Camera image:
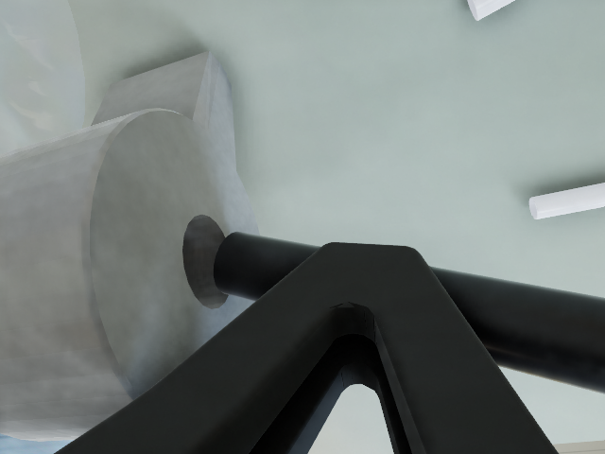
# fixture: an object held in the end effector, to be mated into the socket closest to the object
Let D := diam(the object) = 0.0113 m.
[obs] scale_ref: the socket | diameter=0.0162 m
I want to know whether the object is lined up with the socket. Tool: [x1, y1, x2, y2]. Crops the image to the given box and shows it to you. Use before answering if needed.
[120, 180, 300, 360]
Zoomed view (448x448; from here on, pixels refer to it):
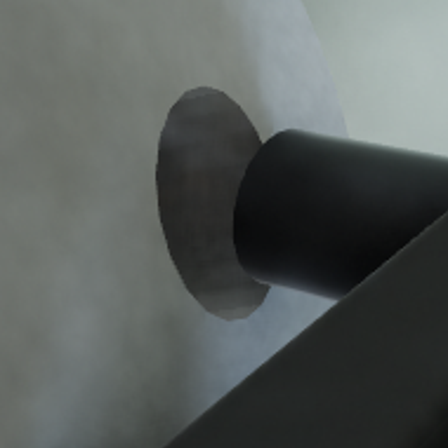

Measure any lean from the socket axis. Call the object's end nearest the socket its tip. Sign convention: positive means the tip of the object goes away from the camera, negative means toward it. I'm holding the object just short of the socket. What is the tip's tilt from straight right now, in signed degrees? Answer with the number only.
10

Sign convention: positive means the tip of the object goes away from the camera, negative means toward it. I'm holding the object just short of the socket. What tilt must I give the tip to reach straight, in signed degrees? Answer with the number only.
-10

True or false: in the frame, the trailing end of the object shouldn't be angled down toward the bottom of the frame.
True

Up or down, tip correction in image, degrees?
Down 19°

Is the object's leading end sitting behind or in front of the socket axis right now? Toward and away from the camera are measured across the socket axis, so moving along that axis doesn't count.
behind

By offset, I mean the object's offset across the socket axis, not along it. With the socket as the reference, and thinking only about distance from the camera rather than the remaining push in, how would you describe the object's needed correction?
Closer to the camera

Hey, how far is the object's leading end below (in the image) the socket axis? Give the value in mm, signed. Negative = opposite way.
+1
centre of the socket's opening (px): x=225, y=201
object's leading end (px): x=282, y=205
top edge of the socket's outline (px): x=205, y=85
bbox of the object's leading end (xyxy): [233, 129, 325, 282]
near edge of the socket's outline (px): x=158, y=212
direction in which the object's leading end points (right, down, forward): [-0.90, -0.15, 0.41]
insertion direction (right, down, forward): [-0.95, 0.18, 0.25]
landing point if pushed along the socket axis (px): x=253, y=210
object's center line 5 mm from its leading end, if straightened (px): x=346, y=194
